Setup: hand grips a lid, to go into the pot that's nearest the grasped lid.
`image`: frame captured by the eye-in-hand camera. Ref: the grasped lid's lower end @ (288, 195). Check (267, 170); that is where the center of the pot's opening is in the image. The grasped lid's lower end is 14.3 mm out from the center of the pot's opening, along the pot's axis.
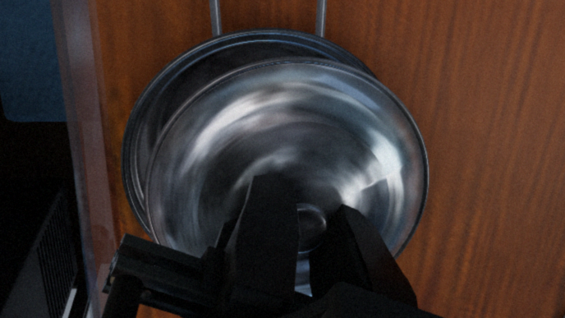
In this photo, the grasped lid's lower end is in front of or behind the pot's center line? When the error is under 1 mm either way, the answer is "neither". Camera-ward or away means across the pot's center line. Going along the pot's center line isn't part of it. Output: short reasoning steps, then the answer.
Leading end at (288, 195), pot at (267, 170)
Gap along the axis ≈ 14.3 mm
Pushed straight in, it lands at (283, 176)
Its miss has a component of 9.9 px away from the viewer
Scale that way ≈ 2.47 px/mm
Offset = 9.9 / 2.47 = 4.0 mm
Answer: Behind
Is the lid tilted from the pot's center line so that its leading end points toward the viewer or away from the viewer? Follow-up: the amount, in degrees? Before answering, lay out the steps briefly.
If it were straight, the lid would be seen about 30° from end-on
It's seen about 29° from end-on
Its back end leans 30 - 29 = 1° toward the viewer, so its leading end points away from the viewer
Answer: Away, 1°
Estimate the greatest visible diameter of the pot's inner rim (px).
272 px
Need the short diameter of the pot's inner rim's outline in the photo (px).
243 px
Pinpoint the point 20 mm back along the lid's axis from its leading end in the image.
(298, 226)
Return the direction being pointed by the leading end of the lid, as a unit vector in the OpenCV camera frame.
[-0.17, -0.44, 0.88]
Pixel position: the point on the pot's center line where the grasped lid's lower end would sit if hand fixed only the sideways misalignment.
(271, 189)
